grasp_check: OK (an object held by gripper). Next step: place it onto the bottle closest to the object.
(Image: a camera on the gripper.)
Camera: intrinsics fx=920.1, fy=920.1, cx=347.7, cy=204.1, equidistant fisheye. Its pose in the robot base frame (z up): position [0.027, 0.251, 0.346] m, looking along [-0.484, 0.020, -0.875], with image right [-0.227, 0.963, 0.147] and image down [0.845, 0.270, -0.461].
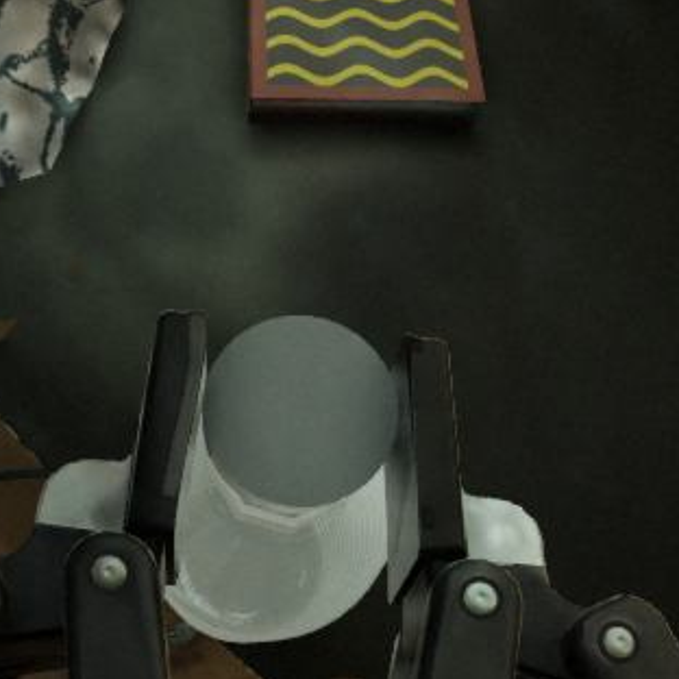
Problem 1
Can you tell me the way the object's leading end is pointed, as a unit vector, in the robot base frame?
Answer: [-0.07, -0.01, -1.00]
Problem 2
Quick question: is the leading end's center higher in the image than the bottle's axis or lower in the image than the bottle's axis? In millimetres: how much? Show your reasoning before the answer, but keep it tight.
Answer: Leading end at (294, 423), bottle at (285, 453)
Gap along the axis ≈ 3.8 mm
Pushed straight on, it lands at (292, 428)
Its miss has a component of 25.4 px up in the image
Scale that way ≈ 5.85 px/mm
Offset = 25.4 / 5.85 = 4.3 mm
So: Higher, 4.3 mm
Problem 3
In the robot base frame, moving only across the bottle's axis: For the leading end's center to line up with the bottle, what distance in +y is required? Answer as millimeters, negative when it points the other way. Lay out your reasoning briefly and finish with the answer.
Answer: Move right ≈ -1.1 mm, along [-0.23, 0.97, 0.00]
Move down in the image ≈ 4.3 mm, along [0.97, 0.23, 0.00]
y: -1.1 × 0.97 + 4.3 × 0.23 = -0.1 mm
So: -0.1
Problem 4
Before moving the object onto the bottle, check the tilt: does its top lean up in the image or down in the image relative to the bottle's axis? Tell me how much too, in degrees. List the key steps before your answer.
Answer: Leading end at (294, 423)
10 mm back along its center line: (299, 411)
If it were straight, that would be at (300, 407)
The difference has a component of 4.2 px down in the image
At about 6.33 px/mm, that's 4.2 / 6.33 = 0.7 mm
Its top leans asin(0.7 / 10) = 4° that way, so its leading end points up in the image
So: Down, 4 deg
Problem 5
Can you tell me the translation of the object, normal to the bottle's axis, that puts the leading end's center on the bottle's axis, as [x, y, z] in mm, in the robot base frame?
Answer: [4.5, 0.0, 0.0]
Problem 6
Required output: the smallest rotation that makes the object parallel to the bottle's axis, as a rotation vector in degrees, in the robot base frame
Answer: [1, -4, 0]
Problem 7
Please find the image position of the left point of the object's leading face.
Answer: (202, 418)
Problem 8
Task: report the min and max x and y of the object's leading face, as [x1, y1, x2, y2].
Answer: [202, 336, 384, 513]
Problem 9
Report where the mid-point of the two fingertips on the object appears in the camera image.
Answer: (302, 354)
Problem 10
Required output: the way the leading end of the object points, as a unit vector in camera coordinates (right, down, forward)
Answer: [-0.14, 0.40, 0.91]
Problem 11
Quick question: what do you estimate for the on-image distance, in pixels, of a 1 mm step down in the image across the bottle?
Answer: 5.9
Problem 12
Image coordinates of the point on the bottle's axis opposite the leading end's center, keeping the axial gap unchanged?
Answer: (287, 449)
